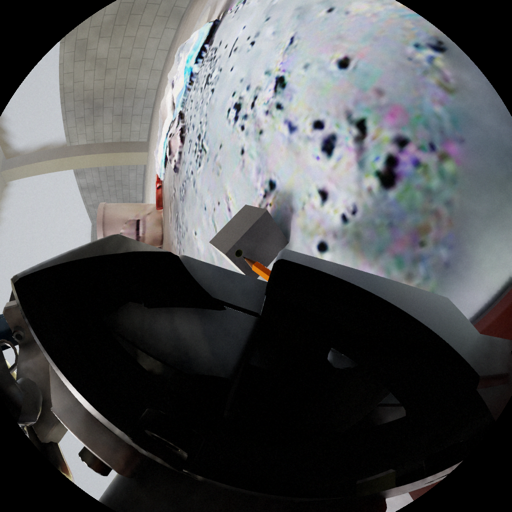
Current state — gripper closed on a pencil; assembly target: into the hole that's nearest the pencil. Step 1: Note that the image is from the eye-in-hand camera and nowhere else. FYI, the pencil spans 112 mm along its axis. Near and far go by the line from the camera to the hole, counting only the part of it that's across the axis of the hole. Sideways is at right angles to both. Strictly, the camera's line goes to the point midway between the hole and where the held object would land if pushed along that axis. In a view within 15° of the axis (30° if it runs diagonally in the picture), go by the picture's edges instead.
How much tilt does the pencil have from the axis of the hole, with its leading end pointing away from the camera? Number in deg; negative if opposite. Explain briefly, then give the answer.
If it were straight, the pencil would be seen about 36° from end-on
It's seen about 43° from end-on
Its tail end leans 43 - 36 = 7° away from the camera, so its leading end points toward the camera
Answer: -7
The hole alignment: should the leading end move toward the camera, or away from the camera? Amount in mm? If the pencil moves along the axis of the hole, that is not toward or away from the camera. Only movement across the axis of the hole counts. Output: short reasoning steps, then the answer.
Leading end at (242, 256), hole at (238, 253)
Gap along the axis ≈ 0.1 mm
Pushed straight in, it lands at (242, 256)
Its miss has a component of 4.9 px away from the camera
Scale that way ≈ 1.08 px/mm
Offset = 4.9 / 1.08 = 4.5 mm
Answer: Toward, 4.5 mm
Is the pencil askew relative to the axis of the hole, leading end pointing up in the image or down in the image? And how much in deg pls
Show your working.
Leading end at (242, 256)
20 mm back along its center line: (258, 268)
If it were straight, that would be at (256, 266)
The difference has a component of 0.6 px down in the image
At about 1.45 px/mm, that's 0.6 / 1.45 = 0.4 mm
Its tail end leans asin(0.4 / 20) = 1° that way, so its leading end points up in the image
Answer: Up, 1°
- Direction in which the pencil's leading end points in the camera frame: [-0.60, -0.40, 0.69]
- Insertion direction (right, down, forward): [-0.54, -0.32, 0.78]
